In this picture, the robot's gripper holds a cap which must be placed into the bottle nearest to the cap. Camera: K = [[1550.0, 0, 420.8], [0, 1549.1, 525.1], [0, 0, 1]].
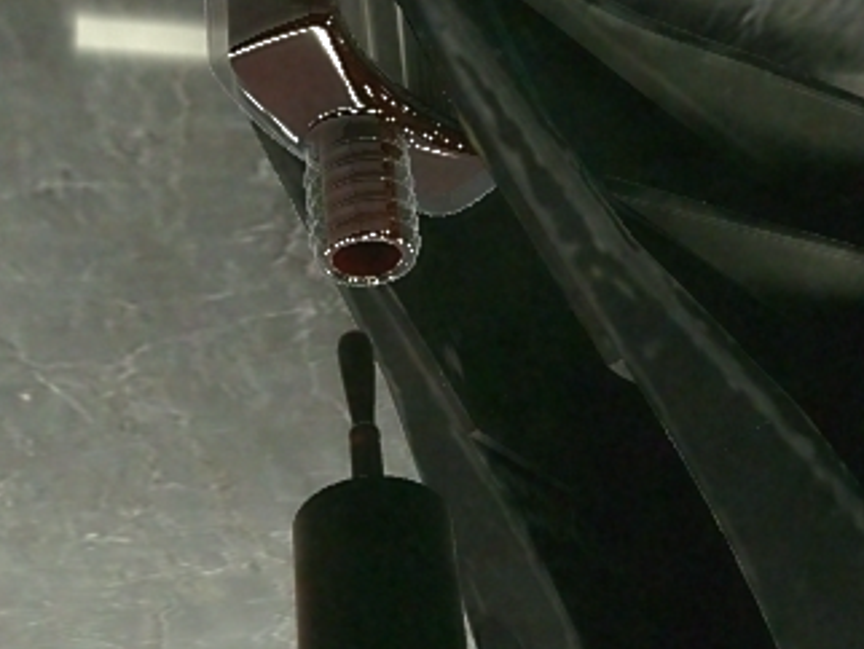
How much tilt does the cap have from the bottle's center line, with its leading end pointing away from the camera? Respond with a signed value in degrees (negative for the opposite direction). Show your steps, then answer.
If it were straight, the cap would be seen about 62° from end-on
It's seen about 45° from end-on
Its tail end leans 62 - 45 = 17° nearer to the camera, so its leading end points further from the camera
Answer: 17

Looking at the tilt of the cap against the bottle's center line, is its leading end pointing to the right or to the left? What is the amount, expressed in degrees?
Left, 1°

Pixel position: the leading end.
(354,339)

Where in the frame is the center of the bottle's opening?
(366,259)

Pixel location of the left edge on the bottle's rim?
(332,261)

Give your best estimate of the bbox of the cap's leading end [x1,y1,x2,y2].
[336, 326, 372, 352]

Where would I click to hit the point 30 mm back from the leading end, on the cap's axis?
(373,568)

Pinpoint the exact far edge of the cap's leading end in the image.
(355,353)

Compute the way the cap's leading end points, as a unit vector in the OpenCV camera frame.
[-0.09, -0.78, 0.62]

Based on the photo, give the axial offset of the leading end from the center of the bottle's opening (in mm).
9.3 mm

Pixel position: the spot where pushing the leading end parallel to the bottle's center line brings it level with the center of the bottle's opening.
(349,261)

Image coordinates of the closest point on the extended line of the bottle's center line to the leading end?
(372,337)

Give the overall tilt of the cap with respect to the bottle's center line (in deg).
18°
